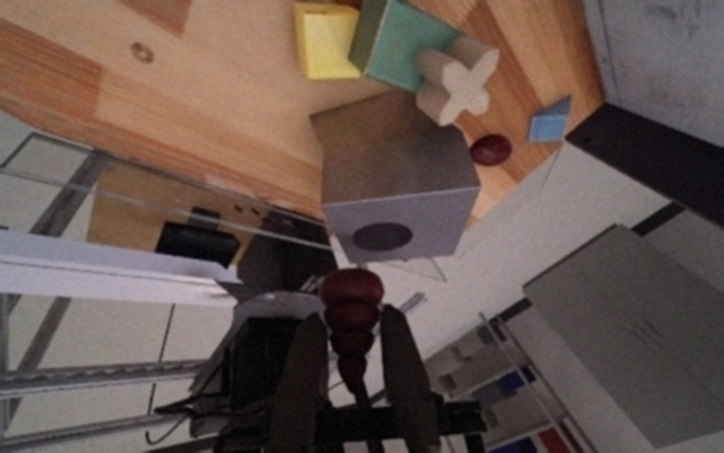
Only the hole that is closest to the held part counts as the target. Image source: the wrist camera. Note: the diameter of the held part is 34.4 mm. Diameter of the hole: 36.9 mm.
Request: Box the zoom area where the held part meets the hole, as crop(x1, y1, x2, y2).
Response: crop(250, 140, 550, 440)
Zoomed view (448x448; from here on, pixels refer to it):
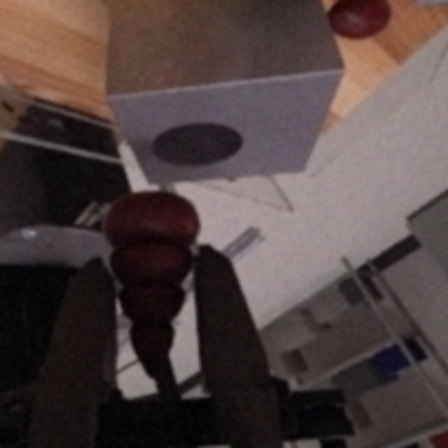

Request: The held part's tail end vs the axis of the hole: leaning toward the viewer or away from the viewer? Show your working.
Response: If it were straight, the held part would be seen about 71° from end-on
It's seen about 63° from end-on
Its tail end leans 71 - 63 = 8° toward the viewer, so its leading end points away from the viewer
Answer: Toward

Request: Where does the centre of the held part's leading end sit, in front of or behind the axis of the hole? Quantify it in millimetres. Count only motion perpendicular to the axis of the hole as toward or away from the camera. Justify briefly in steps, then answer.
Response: Leading end at x=151, y=207, hole at x=196, y=146
Gap along the axis ≈ 25.6 mm
Pushed straight in, it lands at x=150, y=145
Its miss has a component of 3.6 px toward the viewer
Scale that way ≈ 1.16 px/mm
Offset = 3.6 / 1.16 = 3.1 mm
Answer: In front, 3.1 mm

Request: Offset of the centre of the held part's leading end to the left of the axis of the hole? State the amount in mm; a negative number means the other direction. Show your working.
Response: Leading end at x=151, y=207, hole at x=196, y=146
Gap along the axis ≈ 25.6 mm
Pushed straight in, it lands at x=150, y=145
Its miss has a component of 46.2 px to the left
Scale that way ≈ 2.49 px/mm
Offset = 46.2 / 2.49 = 18.6 mm
Answer: 18.6

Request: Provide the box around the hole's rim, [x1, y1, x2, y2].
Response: [151, 123, 243, 166]

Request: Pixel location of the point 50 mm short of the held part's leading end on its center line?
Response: x=152, y=368

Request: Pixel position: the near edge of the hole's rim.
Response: x=198, y=123

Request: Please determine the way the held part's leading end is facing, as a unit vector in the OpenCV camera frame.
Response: [-0.03, -0.78, 0.62]

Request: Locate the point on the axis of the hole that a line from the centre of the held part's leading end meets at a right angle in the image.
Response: x=202, y=207

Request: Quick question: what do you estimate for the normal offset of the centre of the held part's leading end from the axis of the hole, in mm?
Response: 18.8 mm
